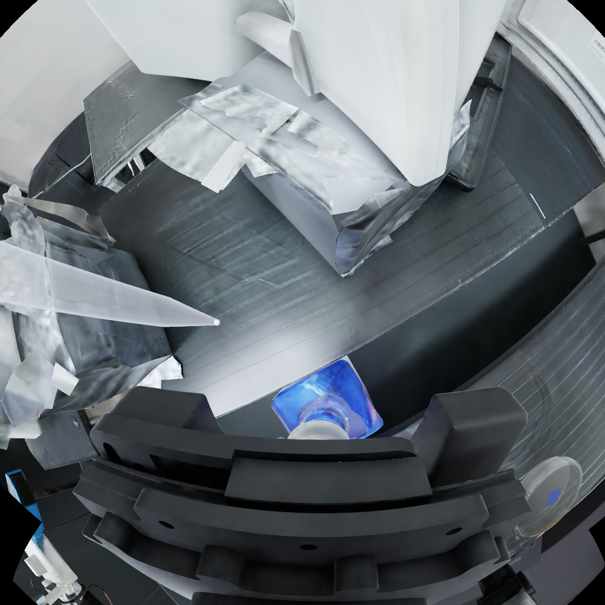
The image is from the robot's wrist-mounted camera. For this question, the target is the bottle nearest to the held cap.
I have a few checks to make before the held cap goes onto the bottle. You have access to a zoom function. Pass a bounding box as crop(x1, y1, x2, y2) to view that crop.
crop(260, 400, 360, 500)
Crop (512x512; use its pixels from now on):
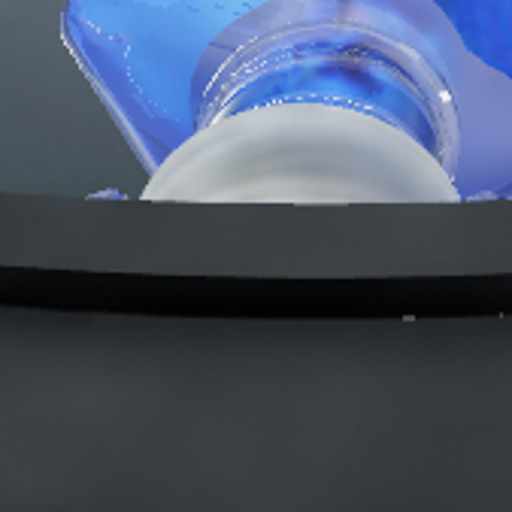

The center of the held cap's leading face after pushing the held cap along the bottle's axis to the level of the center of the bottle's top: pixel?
(307, 209)

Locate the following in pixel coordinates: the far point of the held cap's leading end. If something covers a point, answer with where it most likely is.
(274, 394)

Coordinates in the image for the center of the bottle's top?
(308, 208)

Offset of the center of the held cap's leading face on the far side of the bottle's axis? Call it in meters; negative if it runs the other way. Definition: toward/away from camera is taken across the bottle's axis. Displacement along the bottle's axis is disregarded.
0.0002

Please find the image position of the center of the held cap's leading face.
(299, 255)

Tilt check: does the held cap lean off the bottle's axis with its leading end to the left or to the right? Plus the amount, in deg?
4° left

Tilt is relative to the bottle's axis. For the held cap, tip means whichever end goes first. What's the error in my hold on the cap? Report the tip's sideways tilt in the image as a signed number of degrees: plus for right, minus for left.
-4°

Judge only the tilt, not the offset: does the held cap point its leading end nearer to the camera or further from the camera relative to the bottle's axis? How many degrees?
1° further

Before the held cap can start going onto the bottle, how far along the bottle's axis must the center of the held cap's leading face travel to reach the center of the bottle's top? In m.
0.0143 m
